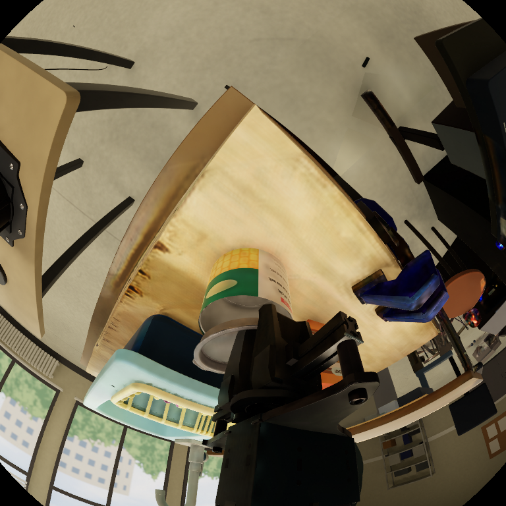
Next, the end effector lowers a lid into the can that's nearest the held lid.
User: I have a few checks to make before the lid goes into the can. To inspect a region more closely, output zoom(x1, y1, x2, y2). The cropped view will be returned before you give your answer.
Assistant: zoom(190, 240, 360, 410)
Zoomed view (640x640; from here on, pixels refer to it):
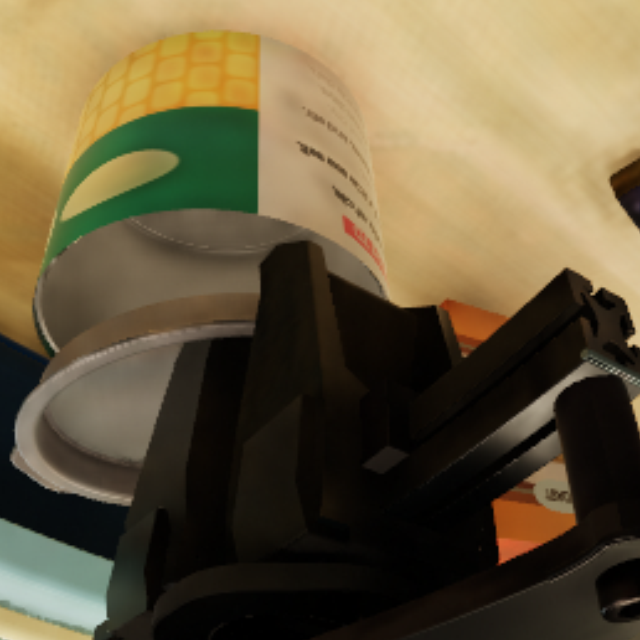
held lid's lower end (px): (205, 388)
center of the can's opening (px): (212, 327)
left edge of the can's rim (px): (41, 313)
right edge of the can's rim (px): (383, 334)
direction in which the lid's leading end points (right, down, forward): [-0.17, -0.60, 0.78]
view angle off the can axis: 53 deg
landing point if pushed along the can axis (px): (209, 331)

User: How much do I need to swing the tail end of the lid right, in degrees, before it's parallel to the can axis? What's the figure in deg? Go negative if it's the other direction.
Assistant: -11

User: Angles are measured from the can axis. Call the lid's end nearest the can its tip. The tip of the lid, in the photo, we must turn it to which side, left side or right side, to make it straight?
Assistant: right

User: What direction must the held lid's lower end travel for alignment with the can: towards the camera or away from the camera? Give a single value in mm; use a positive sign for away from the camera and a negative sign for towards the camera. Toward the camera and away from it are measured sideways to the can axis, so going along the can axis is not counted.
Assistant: -1.0

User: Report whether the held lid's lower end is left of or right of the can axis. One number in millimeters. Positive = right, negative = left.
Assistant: -0.5

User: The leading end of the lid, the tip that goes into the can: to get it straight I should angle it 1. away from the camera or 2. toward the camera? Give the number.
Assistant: 1
